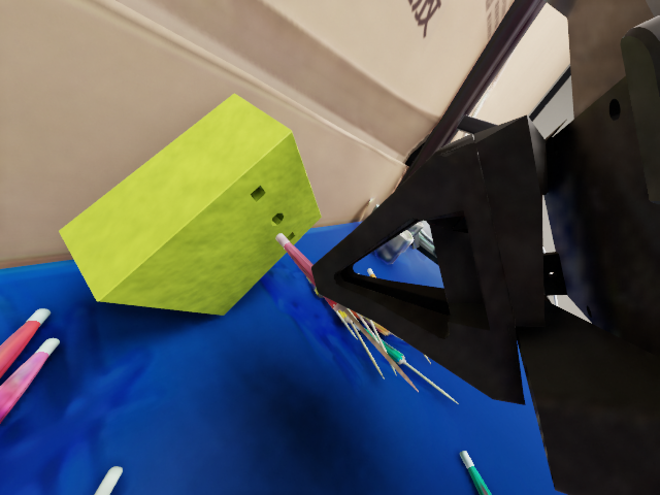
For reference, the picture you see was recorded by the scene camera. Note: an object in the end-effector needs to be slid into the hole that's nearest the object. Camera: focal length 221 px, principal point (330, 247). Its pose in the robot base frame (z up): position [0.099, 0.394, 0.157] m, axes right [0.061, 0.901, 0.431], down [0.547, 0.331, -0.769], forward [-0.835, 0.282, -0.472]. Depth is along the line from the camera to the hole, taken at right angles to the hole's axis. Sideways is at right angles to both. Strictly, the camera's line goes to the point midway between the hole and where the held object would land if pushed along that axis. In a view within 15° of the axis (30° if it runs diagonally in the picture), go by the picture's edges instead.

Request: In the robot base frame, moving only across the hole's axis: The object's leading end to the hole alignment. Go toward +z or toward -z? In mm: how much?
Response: +z, 3 mm
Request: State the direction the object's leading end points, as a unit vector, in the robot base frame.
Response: [-0.66, -0.74, 0.10]
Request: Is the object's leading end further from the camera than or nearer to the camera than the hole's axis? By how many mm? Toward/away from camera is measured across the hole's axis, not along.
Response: Nearer, 4 mm
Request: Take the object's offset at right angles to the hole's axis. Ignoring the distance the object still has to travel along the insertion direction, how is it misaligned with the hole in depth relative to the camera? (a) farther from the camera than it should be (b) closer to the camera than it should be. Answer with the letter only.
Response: b
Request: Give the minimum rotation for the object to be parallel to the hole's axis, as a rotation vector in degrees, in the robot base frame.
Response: [4, -4, 1]
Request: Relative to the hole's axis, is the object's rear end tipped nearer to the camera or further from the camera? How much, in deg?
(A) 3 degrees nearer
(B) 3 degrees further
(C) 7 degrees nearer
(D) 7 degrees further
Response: B
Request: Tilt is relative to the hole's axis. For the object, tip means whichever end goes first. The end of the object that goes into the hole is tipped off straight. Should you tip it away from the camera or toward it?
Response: away
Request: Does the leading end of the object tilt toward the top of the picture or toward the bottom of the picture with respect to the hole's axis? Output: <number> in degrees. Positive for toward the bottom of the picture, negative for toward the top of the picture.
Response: -5
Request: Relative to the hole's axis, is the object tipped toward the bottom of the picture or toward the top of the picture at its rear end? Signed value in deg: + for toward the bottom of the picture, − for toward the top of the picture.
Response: 5
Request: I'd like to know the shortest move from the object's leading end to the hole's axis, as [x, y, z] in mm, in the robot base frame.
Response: [-5.2, 4.5, 3.3]
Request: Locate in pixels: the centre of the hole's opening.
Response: (277, 219)
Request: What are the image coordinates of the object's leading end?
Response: (278, 235)
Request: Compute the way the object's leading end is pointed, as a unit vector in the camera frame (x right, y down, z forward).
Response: [-0.67, -0.68, 0.29]
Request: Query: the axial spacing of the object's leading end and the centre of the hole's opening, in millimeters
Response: 10 mm
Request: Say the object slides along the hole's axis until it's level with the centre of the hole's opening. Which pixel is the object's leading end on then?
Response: (267, 225)
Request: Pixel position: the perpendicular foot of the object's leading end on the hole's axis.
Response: (288, 229)
